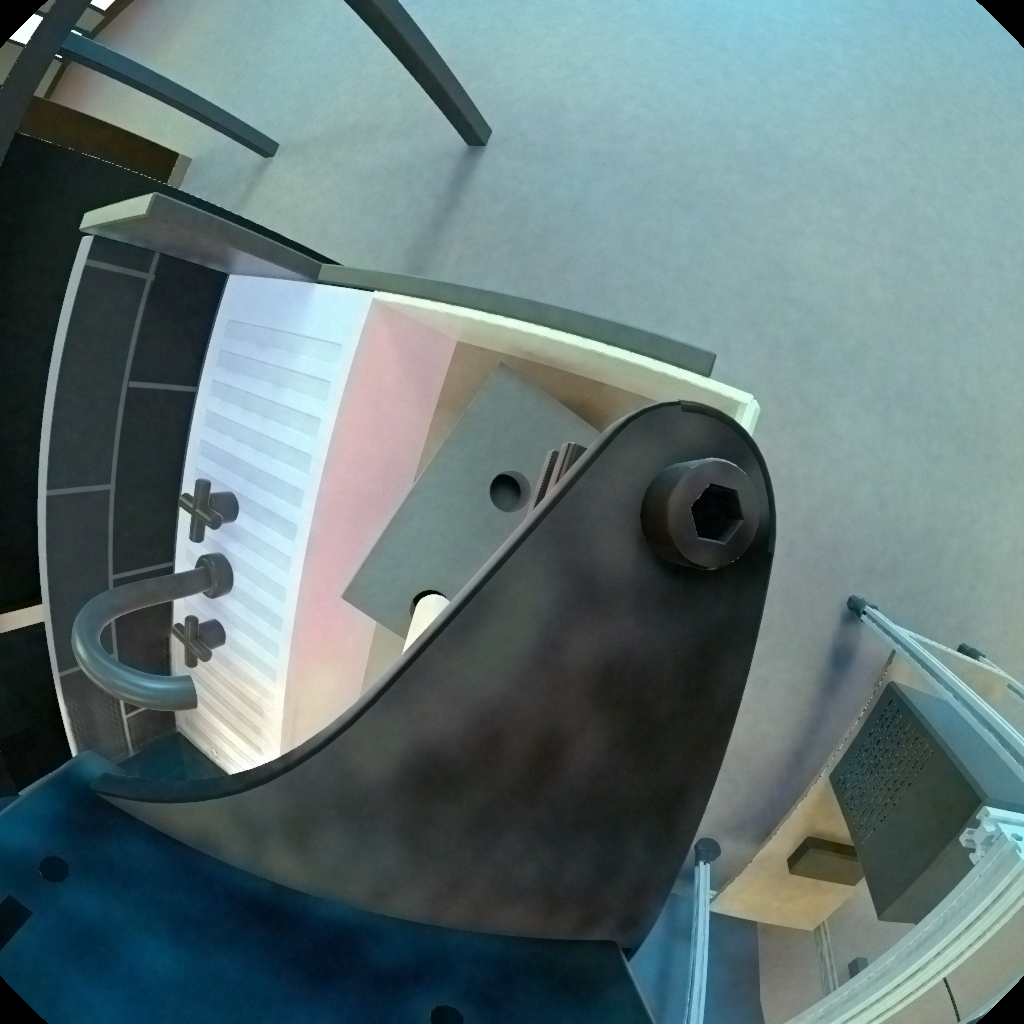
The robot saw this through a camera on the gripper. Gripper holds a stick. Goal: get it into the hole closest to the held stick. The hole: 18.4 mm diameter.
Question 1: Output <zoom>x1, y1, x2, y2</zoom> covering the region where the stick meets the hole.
<zoom>390, 540, 510, 660</zoom>
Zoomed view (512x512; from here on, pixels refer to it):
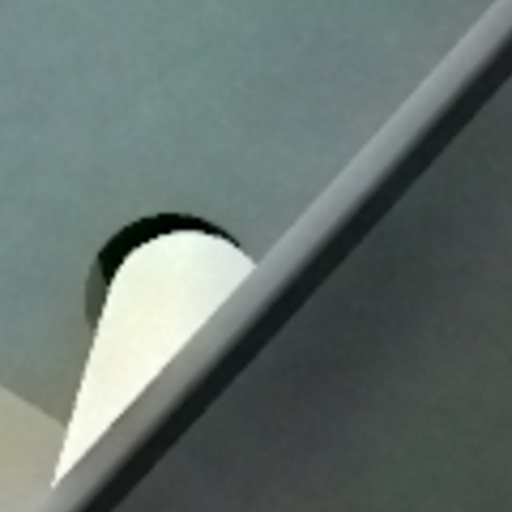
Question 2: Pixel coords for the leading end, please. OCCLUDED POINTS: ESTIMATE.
(188, 311)
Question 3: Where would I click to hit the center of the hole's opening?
(172, 300)
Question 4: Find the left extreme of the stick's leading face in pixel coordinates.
(107, 311)
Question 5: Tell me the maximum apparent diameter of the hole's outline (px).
177 px
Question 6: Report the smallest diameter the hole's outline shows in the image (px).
171 px
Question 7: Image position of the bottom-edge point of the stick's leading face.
(191, 390)
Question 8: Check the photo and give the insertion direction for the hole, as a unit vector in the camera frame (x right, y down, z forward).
[-0.15, -0.02, 0.99]
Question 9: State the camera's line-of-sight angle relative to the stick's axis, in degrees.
12.6°
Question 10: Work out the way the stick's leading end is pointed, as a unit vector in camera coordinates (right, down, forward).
[-0.14, -0.01, 0.99]
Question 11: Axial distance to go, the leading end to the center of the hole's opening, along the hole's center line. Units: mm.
Can't tell exactly from nearly end-on: probably 13 to 36 mm. A look from the side would settle it.
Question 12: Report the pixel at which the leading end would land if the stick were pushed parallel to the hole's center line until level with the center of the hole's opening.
(190, 258)
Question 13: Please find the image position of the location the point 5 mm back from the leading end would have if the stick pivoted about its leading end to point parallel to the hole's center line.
(188, 324)
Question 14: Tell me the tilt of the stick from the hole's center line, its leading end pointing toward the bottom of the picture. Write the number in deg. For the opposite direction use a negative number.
0.7
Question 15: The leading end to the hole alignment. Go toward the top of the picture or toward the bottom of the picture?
down
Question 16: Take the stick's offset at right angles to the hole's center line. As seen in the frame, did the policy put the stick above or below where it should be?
Above
